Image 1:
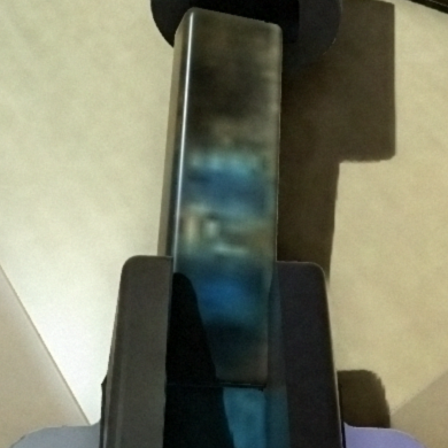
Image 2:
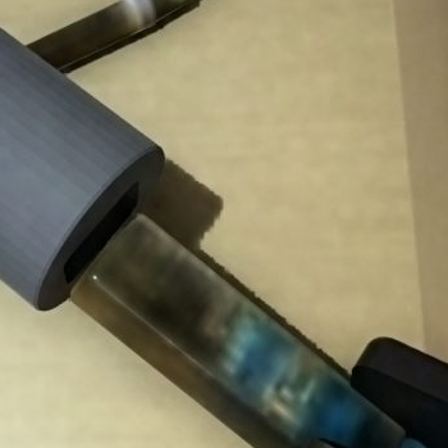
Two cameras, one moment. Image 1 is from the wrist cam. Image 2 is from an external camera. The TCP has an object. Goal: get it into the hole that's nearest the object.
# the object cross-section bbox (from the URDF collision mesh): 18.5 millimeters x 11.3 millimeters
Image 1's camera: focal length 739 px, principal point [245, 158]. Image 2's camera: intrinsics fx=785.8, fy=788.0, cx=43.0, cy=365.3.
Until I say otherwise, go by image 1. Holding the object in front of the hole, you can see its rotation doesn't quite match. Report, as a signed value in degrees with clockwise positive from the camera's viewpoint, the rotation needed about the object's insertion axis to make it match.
-23 degrees

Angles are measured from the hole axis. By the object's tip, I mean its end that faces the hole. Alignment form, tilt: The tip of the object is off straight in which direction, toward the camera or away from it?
The tip is off straight by 13° toward the camera.

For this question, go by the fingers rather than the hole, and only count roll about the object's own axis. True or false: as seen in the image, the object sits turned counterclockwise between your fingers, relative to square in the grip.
False

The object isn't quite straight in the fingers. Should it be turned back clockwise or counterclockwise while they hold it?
It should be turned back counterclockwise, 12 degrees.

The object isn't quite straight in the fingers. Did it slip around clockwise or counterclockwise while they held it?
It slipped around clockwise, 12 degrees.

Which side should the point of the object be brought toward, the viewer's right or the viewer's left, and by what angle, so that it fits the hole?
The viewer's right, 5°

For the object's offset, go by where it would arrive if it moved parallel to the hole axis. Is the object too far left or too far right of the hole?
left

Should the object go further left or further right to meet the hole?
right
